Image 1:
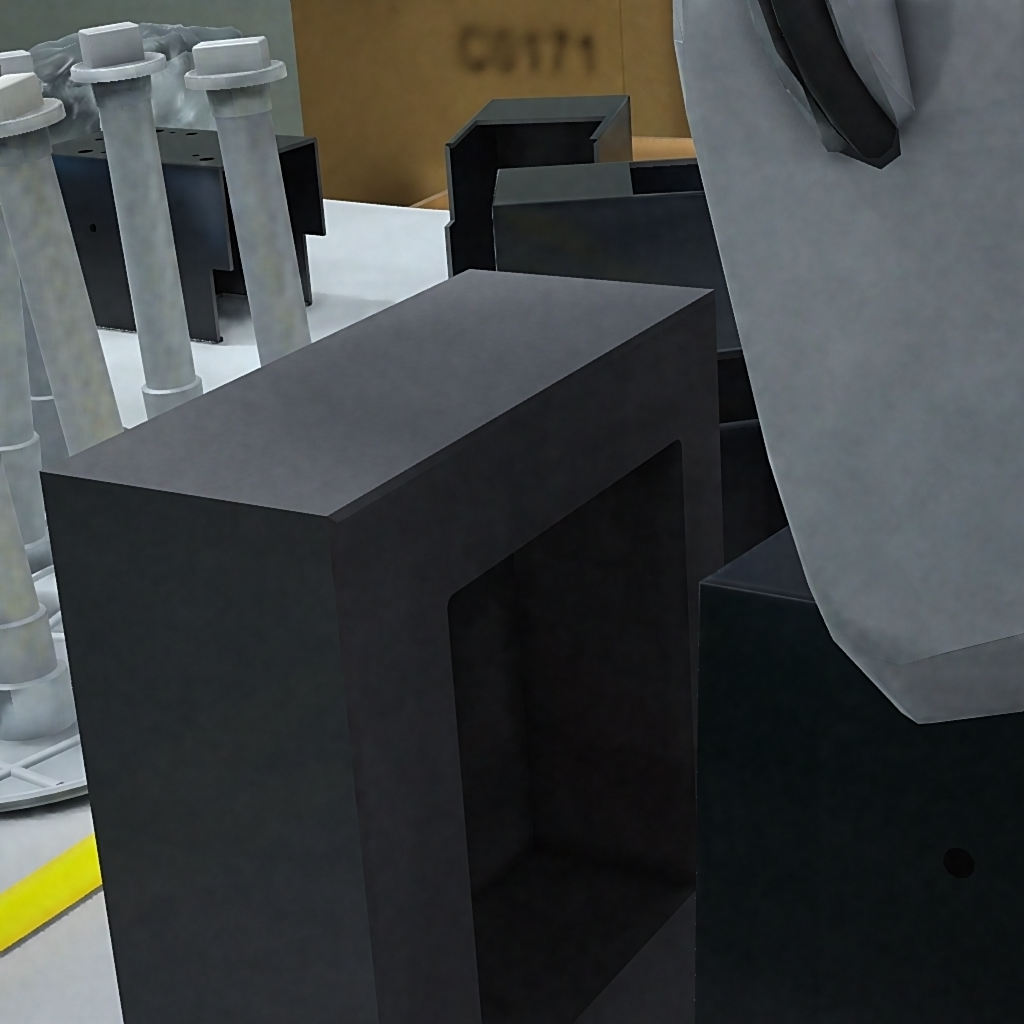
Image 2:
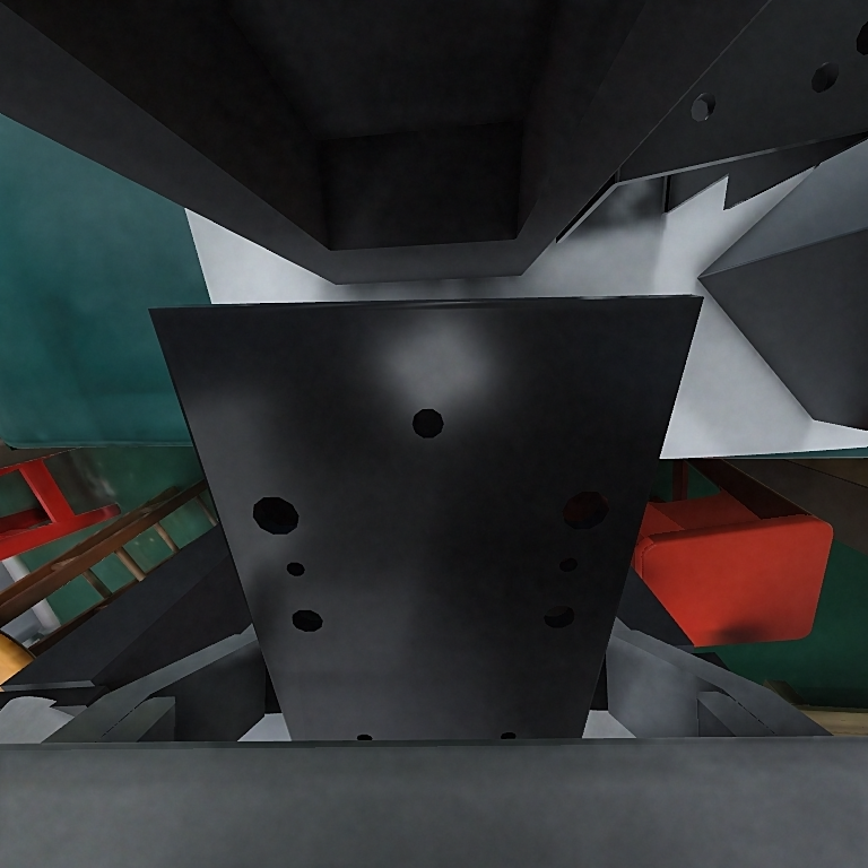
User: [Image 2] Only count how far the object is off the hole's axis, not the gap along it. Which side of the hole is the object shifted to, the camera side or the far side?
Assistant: The camera side, 3 mm.
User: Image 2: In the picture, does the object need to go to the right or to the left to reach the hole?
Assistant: It needs to go to the left.
